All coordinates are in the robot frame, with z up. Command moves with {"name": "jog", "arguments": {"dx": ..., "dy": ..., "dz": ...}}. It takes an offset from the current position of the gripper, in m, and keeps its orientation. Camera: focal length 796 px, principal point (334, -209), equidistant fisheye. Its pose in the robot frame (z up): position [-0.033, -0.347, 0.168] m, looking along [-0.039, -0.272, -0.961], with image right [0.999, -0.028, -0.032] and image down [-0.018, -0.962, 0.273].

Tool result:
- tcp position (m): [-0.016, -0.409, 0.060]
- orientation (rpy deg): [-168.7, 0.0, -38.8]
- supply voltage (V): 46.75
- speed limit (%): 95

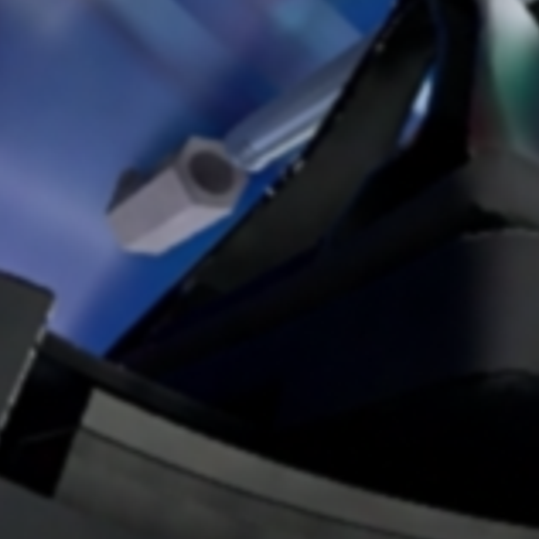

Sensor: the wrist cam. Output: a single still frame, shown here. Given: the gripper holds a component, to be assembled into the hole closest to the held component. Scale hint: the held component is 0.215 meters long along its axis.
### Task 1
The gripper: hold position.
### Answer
{"name": "jog", "arguments": {"dx": 0.000, "dy": 0.000, "dz": 0.000}}
